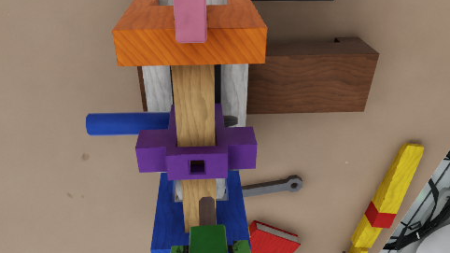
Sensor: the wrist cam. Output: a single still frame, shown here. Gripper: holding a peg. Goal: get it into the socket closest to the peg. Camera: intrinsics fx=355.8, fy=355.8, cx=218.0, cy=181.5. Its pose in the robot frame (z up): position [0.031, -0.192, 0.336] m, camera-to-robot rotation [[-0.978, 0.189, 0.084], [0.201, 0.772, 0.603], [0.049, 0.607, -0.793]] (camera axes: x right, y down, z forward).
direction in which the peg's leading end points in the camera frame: [-0.05, -0.55, 0.83]

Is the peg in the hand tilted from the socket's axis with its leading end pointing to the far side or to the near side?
far side

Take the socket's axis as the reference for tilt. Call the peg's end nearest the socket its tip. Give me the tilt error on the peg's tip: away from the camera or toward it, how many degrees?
Away from the camera, 3.9°

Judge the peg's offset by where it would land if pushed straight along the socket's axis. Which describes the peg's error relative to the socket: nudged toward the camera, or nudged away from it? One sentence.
It's nudged away from the camera.

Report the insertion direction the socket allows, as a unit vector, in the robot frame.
[0.00, 0.00, -1.00]

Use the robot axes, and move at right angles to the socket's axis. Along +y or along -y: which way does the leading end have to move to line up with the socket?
-y
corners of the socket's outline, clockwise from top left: (188, 160), (204, 160), (205, 173), (189, 173)

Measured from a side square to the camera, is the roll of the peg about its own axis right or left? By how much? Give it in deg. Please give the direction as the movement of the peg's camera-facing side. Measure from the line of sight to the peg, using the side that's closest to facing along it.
left, 2.9 degrees
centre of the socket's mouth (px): (197, 167)
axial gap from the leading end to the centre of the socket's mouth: 27 mm
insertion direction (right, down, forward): [-0.05, -0.61, 0.79]

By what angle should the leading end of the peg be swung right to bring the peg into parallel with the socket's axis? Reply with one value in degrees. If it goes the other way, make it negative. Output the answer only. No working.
-0.1

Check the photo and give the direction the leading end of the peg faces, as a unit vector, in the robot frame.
[0.01, 0.07, -1.00]
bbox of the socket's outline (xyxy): [188, 160, 205, 173]
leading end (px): (207, 200)
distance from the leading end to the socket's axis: 6 mm
